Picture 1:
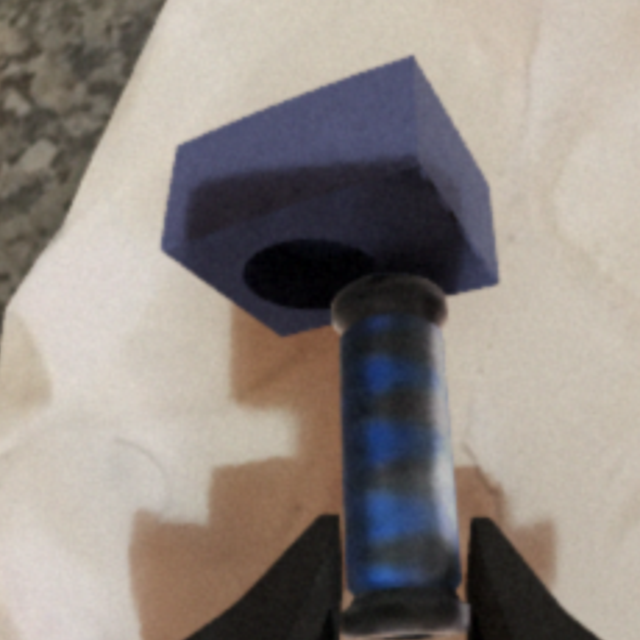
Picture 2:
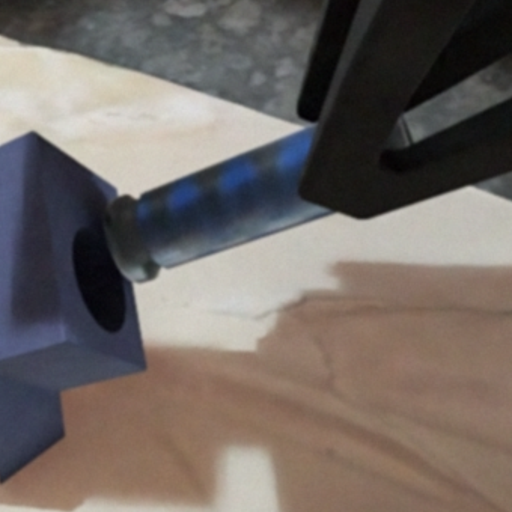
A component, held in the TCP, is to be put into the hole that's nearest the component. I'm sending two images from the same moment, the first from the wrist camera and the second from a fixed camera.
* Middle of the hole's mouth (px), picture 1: x=311, y=277
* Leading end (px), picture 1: x=389, y=300
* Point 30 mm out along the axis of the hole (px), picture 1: x=309, y=441
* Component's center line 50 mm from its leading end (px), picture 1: x=404, y=584
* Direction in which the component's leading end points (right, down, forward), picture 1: [-0.07, -0.93, 0.35]
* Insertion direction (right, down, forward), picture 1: [-0.06, -0.94, 0.34]
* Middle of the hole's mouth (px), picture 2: x=100, y=279
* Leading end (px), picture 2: x=124, y=242
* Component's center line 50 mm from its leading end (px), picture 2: x=361, y=155
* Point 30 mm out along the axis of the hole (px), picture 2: x=238, y=235
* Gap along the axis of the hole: 2.8 mm
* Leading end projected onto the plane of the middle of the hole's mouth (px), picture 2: x=112, y=246
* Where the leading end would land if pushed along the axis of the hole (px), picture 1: x=389, y=287
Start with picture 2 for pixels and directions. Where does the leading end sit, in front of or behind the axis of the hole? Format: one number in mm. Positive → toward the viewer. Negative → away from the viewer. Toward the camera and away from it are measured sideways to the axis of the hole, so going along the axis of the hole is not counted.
-12.8
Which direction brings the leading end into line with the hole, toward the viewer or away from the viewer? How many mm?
Toward, 12.8 mm
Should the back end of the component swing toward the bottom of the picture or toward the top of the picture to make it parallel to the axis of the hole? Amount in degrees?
Down, 1°
